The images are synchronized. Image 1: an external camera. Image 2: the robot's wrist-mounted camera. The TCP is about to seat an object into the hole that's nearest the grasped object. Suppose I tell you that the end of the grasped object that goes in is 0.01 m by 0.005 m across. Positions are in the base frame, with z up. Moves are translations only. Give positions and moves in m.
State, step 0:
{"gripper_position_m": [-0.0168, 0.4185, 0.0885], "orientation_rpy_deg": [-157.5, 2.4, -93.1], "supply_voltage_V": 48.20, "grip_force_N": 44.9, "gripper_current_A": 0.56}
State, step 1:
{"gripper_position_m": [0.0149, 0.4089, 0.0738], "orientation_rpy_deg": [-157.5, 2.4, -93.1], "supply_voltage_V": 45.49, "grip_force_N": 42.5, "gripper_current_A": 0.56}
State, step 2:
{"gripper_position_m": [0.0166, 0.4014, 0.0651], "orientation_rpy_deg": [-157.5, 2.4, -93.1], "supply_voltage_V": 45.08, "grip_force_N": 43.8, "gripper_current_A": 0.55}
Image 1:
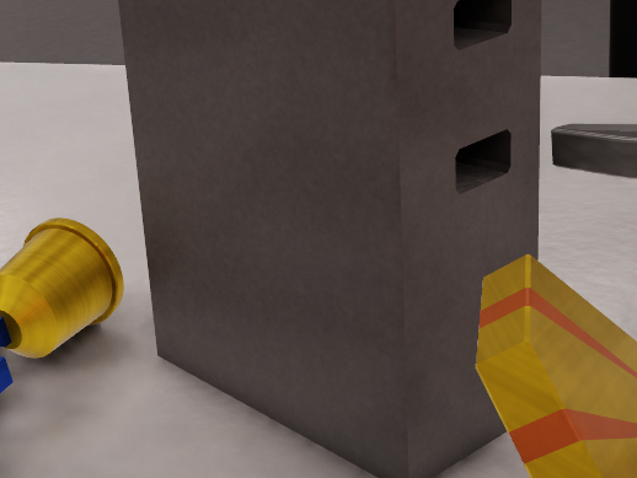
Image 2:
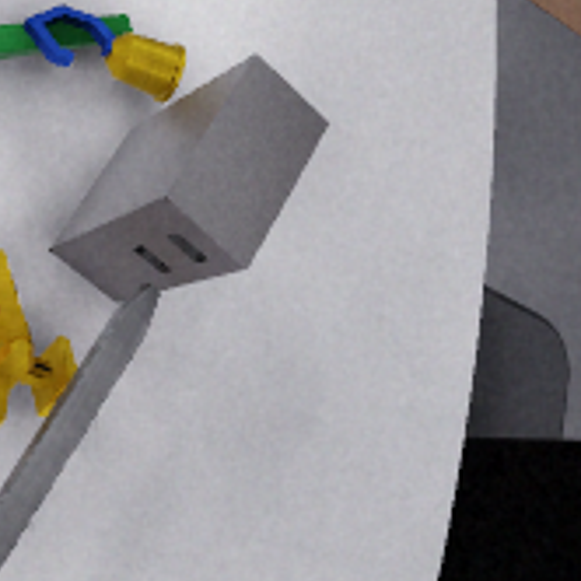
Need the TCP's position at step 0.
[-0.0168, 0.4185, 0.0885]
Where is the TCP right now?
[0.0166, 0.4014, 0.0651]
